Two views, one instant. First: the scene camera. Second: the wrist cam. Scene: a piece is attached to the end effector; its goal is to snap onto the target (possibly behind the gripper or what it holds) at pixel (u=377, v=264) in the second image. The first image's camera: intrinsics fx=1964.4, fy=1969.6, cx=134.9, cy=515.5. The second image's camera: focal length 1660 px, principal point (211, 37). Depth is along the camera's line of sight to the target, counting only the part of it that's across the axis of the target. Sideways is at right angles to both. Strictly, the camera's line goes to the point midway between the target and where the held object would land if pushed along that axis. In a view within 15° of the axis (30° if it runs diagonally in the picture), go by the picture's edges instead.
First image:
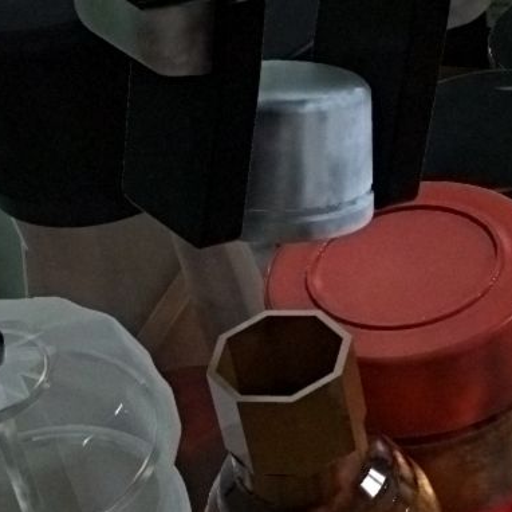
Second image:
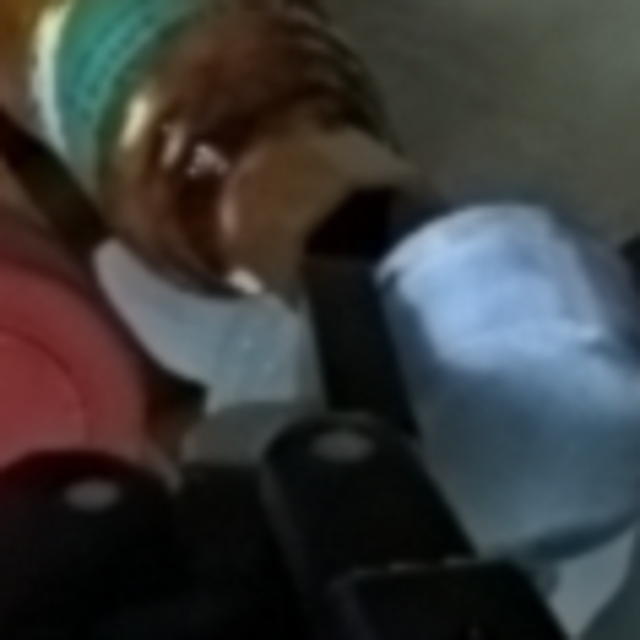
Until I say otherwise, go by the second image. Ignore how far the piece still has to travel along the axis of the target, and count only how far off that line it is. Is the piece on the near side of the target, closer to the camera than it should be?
Yes

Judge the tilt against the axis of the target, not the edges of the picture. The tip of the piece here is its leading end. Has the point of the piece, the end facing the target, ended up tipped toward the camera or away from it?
Away from it

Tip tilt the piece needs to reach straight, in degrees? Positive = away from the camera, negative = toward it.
-9°

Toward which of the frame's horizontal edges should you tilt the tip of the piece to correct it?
Toward the bottom edge

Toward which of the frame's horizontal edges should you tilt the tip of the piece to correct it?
Toward the bottom edge

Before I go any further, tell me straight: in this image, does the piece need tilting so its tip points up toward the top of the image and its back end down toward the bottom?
No

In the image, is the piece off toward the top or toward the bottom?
Top

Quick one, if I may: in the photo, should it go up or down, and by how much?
Down, 2.6 mm
